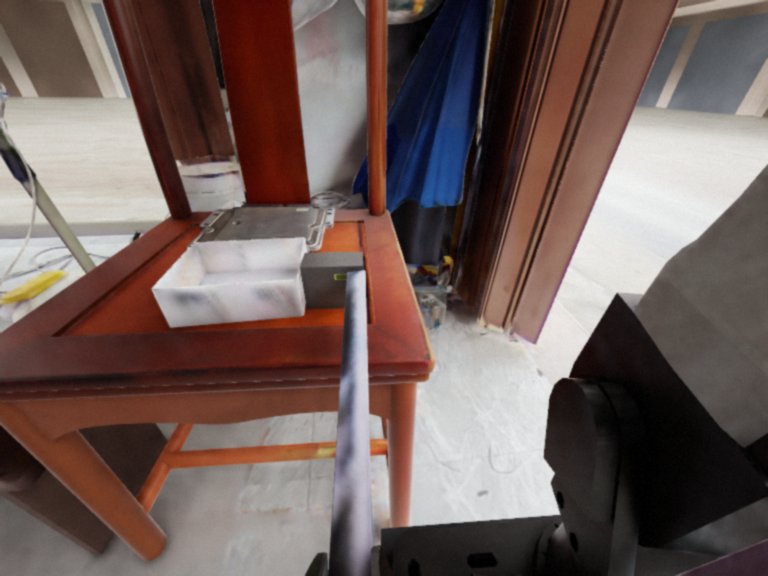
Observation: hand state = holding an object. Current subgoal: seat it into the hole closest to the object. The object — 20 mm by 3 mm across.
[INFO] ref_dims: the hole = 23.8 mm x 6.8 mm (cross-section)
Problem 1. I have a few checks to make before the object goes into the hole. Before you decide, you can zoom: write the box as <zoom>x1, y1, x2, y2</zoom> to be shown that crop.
<zoom>310, 220, 410, 320</zoom>
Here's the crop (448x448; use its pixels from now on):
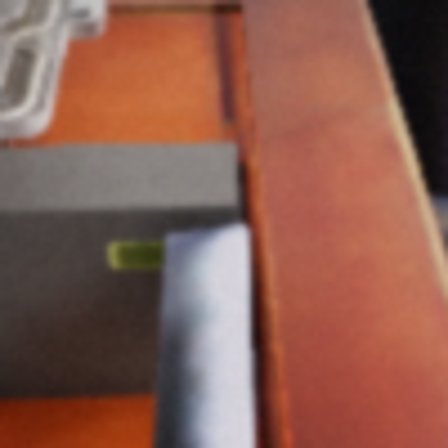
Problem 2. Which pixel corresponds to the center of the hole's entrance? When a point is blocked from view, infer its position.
(163, 255)
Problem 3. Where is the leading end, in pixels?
(206, 235)
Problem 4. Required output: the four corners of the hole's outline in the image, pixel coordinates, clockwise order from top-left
(113, 244), (211, 242), (212, 265), (115, 268)
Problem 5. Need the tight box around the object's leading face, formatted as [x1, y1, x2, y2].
[164, 224, 248, 245]
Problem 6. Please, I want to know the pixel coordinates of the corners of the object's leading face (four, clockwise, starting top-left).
(164, 235), (247, 224), (248, 234), (166, 245)
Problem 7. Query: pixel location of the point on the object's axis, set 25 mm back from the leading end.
(205, 295)
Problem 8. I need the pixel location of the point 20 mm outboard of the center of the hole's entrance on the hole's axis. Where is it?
(160, 300)
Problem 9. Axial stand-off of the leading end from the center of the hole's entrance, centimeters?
0.33 cm
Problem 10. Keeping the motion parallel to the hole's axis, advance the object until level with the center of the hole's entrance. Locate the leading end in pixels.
(206, 227)
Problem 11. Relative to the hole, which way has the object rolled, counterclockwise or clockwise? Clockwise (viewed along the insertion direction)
Counterclockwise
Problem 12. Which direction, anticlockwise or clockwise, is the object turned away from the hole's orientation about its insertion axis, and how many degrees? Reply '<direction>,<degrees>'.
anticlockwise,7.1
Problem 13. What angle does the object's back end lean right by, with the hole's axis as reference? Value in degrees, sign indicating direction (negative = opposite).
0.1
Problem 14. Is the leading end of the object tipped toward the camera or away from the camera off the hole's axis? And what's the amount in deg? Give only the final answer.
1.8° toward
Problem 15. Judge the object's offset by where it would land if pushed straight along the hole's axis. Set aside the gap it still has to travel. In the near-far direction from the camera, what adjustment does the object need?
Move it farther from the camera.
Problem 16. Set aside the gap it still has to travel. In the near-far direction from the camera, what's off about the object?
It's too near the camera.
